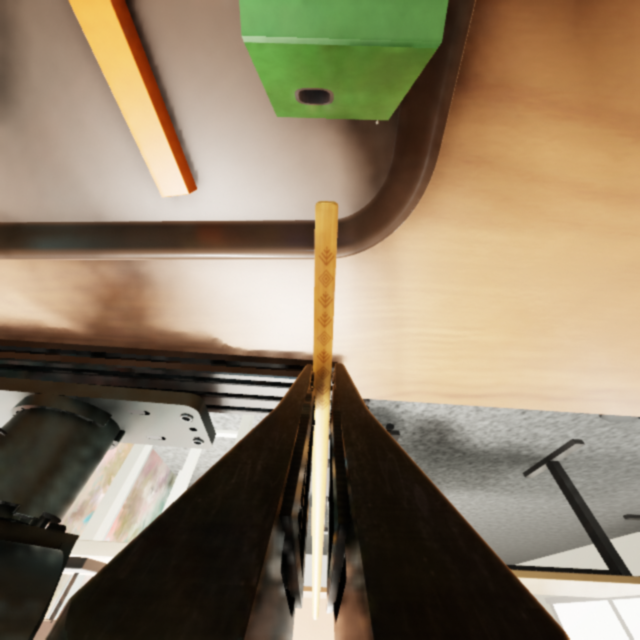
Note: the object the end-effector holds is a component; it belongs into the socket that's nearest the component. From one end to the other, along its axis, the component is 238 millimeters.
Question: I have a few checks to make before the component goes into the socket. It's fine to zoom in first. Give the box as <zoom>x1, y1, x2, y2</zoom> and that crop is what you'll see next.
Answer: <zoom>200, 20, 510, 330</zoom>
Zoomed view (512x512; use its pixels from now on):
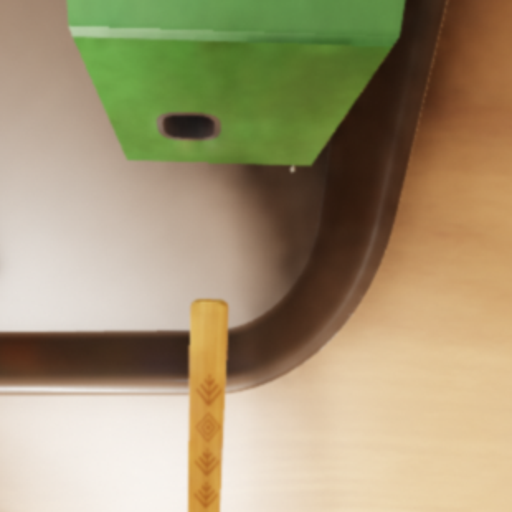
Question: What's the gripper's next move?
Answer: Move the component 4.0 mm left and 4.1 mm closer to the camera. Then slide it straight in.
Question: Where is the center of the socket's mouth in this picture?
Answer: (189, 127)
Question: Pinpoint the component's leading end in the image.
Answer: (209, 300)
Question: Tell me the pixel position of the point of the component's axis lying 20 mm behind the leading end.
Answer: (206, 412)
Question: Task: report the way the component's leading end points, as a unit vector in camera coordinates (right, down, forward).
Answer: [0.02, -0.93, -0.36]
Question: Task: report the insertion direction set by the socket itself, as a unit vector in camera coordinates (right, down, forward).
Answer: [0.03, -0.93, -0.38]
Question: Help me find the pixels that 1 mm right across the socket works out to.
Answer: 6.7
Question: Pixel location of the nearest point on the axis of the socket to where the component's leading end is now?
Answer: (186, 298)
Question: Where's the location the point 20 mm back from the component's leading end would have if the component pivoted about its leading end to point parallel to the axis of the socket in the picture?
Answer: (205, 411)
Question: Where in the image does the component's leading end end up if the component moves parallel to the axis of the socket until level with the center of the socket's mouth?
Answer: (214, 139)
